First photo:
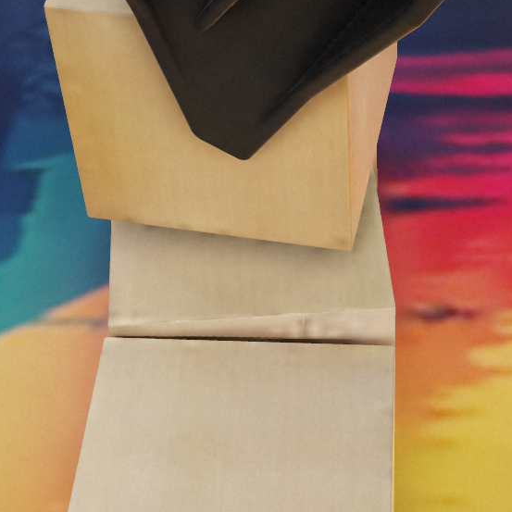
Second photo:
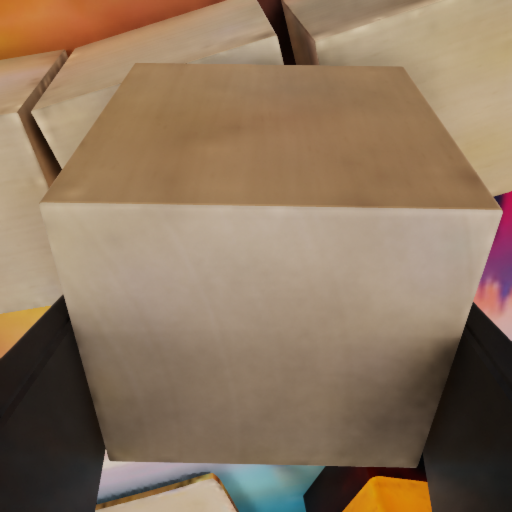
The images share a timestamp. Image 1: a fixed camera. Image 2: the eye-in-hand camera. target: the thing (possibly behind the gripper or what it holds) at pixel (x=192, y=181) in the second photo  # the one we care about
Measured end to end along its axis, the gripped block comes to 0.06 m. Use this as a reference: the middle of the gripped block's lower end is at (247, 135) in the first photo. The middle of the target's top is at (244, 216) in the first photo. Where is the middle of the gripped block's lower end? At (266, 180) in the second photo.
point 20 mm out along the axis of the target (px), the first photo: (239, 144)
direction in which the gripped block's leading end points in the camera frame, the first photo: [0.10, 0.67, 0.73]
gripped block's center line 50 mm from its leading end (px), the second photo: (265, 320)
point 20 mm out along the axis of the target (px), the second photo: (193, 222)
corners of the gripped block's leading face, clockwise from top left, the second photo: (134, 62), (404, 65), (368, 272), (160, 269)
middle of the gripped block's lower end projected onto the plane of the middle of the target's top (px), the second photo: (263, 167)
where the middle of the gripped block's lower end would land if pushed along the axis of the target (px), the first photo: (249, 160)
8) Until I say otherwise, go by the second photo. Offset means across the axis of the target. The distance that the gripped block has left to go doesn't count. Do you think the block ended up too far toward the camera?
Yes
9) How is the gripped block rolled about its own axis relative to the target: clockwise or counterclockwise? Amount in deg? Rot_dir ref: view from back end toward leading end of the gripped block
clockwise, 16°
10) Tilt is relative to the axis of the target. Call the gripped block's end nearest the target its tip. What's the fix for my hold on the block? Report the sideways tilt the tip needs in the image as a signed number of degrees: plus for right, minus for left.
-7°
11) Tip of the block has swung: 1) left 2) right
2
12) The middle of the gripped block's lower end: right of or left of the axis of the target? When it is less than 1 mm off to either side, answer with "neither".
right
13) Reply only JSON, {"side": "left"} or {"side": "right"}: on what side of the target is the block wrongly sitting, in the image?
{"side": "right"}
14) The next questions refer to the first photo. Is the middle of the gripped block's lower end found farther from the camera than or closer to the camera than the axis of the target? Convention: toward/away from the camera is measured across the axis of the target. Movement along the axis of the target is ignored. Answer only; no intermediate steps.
farther
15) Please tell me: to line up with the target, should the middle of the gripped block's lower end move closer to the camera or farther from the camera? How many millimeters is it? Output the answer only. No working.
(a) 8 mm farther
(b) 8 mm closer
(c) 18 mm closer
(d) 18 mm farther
c
